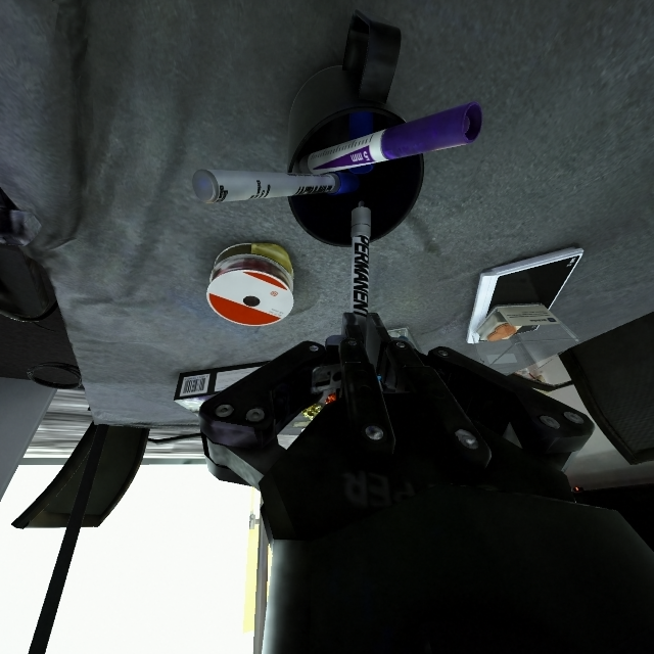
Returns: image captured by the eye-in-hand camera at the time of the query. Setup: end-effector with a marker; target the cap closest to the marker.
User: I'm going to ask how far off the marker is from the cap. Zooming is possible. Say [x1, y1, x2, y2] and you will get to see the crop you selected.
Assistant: [300, 140, 440, 280]
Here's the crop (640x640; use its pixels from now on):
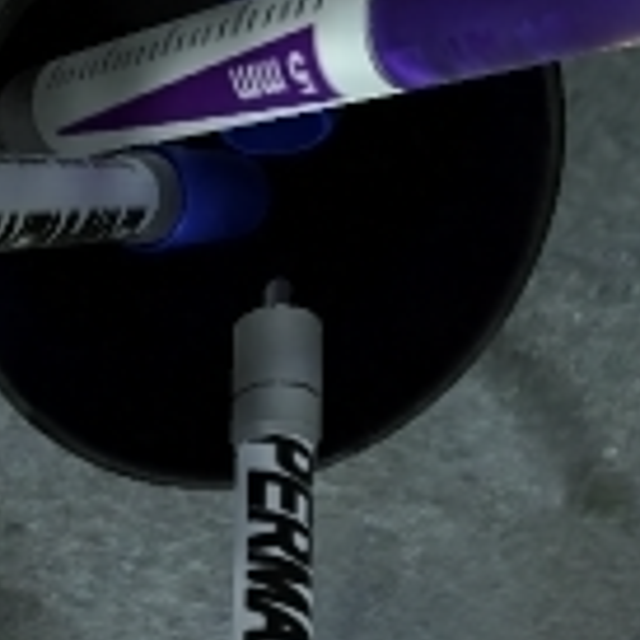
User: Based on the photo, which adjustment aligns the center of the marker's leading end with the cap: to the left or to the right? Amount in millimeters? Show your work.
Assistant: Leading end at [278, 279], cap at [276, 129]
Gap along the axis ≈ 23.5 mm
Pushed straight in, it lands at [279, 112]
Its miss has a component of 3.1 px to the right
Scale that way ≈ 6.82 px/mm
Offset = 3.1 / 6.82 = 0.5 mm
Answer: Left, 0.5 mm
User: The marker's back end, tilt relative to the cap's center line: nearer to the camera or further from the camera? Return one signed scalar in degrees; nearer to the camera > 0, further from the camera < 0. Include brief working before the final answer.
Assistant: If it were straight, the marker would be seen about 71° from end-on
It's seen about 59° from end-on
Its back end leans 71 - 59 = 12° nearer to the camera, so its leading end points further from the camera
Answer: 12
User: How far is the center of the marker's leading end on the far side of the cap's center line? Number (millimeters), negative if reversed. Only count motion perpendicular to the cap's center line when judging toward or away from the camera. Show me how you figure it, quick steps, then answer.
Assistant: Leading end at [278, 279], cap at [276, 129]
Gap along the axis ≈ 23.5 mm
Pushed straight in, it lands at [279, 112]
Its miss has a component of 16.9 px nearer to the camera
Scale that way ≈ 3.33 px/mm
Offset = 16.9 / 3.33 = 5.1 mm
Answer: -5.1
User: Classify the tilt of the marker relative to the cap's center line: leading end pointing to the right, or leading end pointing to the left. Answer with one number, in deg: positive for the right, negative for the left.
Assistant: 1
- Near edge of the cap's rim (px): [276, 105]
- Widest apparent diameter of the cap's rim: 96 px
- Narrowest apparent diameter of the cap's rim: 46 px
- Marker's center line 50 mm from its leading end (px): [272, 607]
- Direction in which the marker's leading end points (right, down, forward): [0.03, -0.99, 0.11]
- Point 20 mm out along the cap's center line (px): [275, 268]
